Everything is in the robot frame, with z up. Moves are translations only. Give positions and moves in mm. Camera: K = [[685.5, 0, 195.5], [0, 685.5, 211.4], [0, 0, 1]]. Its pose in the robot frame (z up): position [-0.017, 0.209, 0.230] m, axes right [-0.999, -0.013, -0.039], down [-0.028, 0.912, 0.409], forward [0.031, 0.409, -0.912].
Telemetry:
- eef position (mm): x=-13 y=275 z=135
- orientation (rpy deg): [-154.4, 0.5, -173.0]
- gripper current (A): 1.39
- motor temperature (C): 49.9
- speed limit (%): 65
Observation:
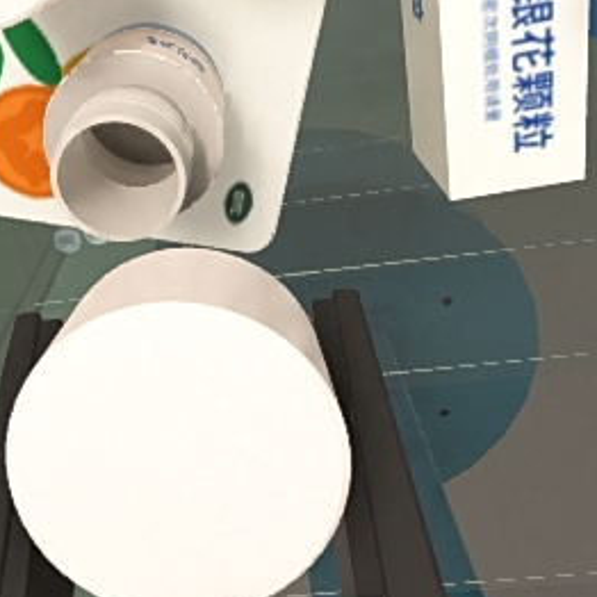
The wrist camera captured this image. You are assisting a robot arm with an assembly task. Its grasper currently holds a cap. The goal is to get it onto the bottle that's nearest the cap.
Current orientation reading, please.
[-154.4, 0.5, -173.0]

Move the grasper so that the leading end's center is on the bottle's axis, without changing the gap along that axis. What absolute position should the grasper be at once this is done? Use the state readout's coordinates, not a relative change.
x=3 y=257 z=135

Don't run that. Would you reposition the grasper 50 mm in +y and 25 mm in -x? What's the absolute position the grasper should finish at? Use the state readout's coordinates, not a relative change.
x=-38 y=325 z=135
